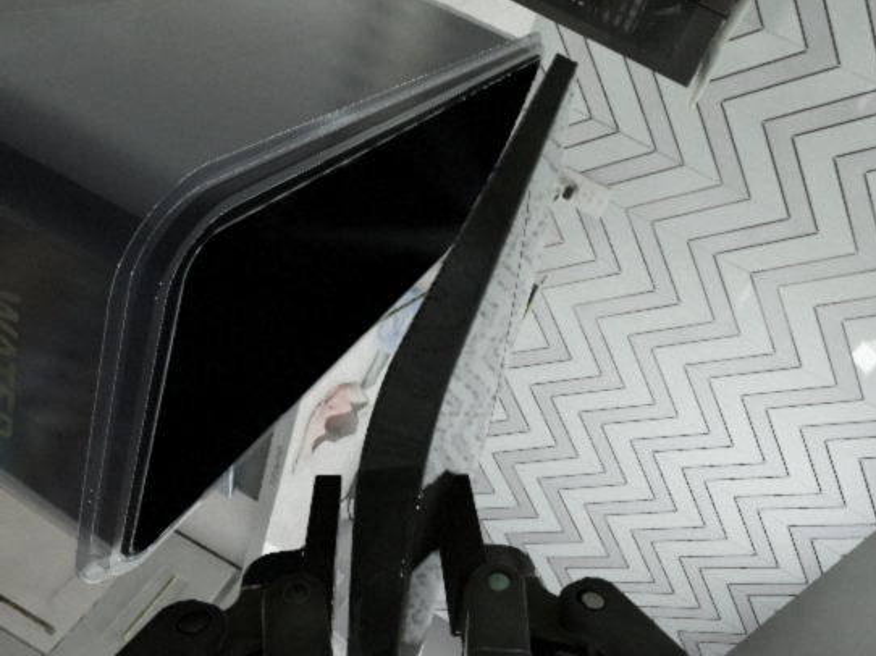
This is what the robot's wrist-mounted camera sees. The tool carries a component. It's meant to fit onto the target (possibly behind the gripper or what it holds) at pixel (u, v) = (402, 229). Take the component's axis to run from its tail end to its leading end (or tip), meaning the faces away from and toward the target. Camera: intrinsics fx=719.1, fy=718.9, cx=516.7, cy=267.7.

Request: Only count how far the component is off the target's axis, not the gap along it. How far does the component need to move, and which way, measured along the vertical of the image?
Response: 6.1 mm toward the top

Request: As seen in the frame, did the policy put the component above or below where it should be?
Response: Below

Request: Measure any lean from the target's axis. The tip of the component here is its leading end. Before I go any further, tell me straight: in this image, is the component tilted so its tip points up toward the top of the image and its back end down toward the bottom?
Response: No
